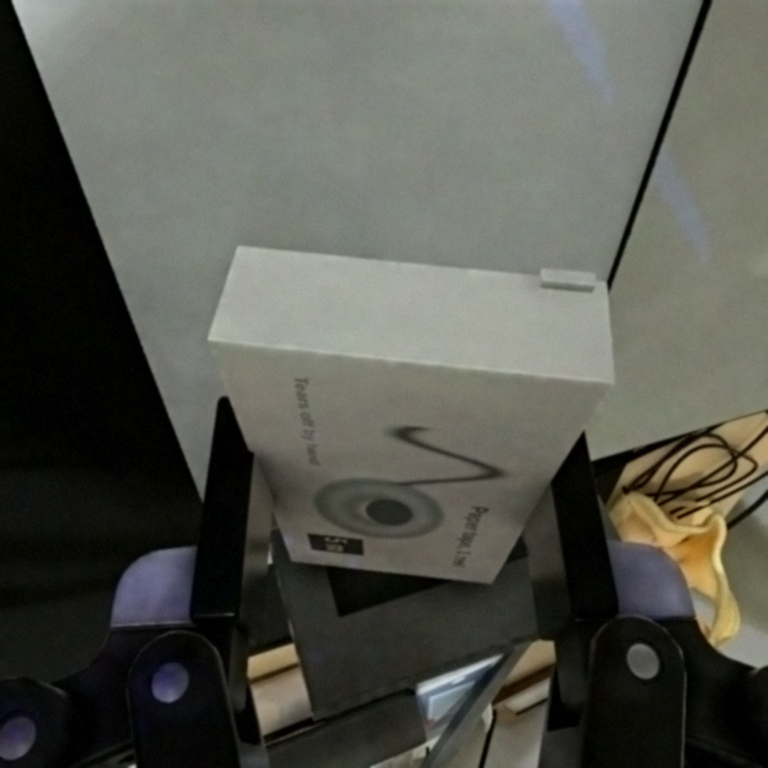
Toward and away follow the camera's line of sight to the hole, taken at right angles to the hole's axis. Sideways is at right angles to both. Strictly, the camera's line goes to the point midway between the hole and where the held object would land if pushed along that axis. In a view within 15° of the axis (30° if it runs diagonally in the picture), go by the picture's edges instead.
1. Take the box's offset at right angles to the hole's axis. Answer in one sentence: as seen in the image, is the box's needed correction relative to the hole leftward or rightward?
Its needed correction is rightward.

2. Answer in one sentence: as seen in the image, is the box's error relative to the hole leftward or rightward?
Its error is leftward.

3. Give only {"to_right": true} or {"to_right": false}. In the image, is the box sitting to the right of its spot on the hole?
{"to_right": false}

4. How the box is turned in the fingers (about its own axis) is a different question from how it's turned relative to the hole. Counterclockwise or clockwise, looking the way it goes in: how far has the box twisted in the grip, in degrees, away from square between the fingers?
clockwise, 7 degrees

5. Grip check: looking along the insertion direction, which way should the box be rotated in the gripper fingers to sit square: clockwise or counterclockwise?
Counterclockwise

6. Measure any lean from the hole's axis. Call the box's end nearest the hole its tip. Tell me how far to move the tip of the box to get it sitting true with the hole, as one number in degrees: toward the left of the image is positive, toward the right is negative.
4°

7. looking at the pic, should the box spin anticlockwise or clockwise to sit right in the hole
anticlockwise
